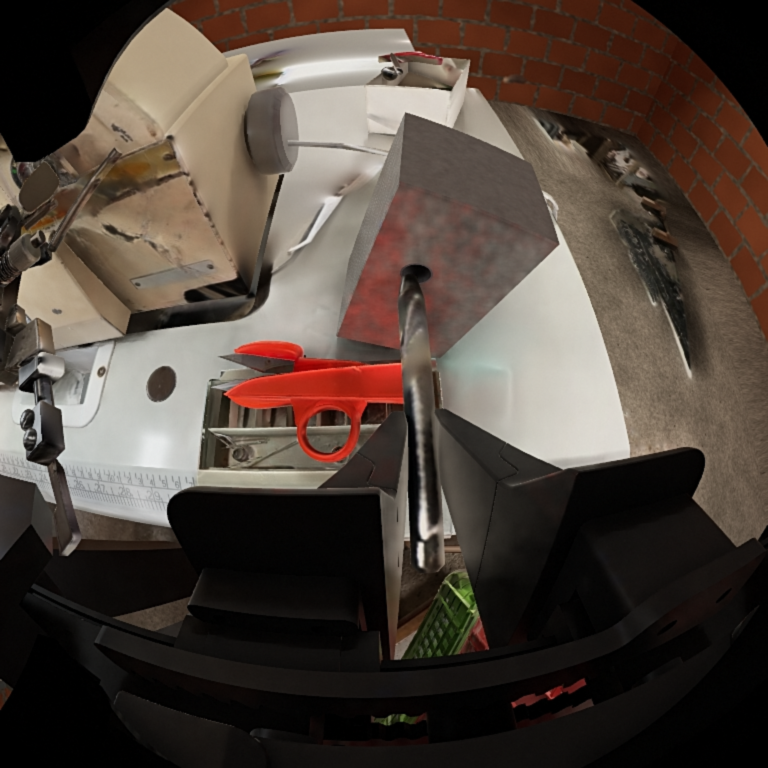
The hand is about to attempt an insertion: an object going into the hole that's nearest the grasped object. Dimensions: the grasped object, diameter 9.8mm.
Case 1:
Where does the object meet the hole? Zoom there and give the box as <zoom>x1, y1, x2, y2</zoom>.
<zoom>310, 220, 460, 370</zoom>
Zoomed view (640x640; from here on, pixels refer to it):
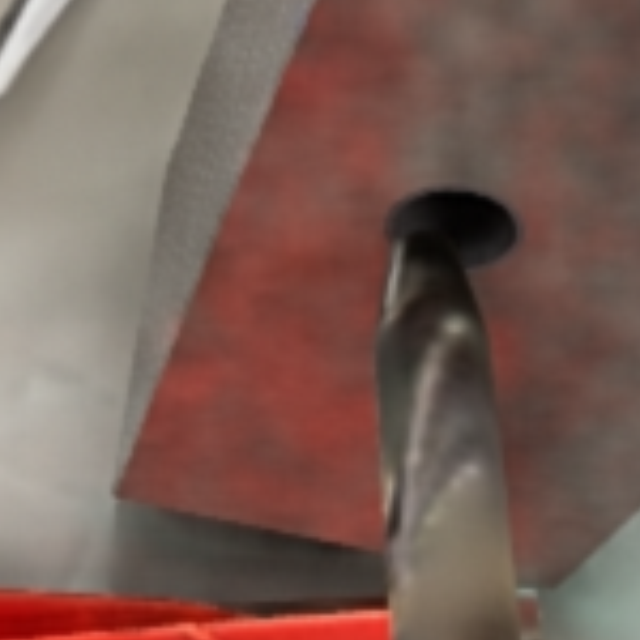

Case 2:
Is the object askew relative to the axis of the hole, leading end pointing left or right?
left

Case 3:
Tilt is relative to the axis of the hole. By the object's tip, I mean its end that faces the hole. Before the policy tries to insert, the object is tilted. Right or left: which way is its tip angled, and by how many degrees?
Left, 6 degrees

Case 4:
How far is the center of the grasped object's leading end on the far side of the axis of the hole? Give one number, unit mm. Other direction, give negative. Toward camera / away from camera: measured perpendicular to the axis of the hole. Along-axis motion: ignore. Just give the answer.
0.4

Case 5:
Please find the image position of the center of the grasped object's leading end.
[423, 251]

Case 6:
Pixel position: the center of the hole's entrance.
[454, 230]

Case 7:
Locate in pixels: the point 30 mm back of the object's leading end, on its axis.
[448, 552]

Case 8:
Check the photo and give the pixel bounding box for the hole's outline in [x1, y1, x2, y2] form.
[392, 190, 516, 268]

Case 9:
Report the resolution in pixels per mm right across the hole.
11.3

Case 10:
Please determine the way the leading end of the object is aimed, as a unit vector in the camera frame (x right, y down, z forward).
[-0.03, -0.93, 0.36]

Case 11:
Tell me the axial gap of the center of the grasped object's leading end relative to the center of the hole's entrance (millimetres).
2.3 mm

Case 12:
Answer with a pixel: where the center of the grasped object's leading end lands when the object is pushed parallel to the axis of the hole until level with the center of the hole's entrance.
[424, 232]

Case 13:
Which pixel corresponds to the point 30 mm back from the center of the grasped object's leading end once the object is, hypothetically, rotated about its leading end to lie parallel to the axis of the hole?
[407, 549]
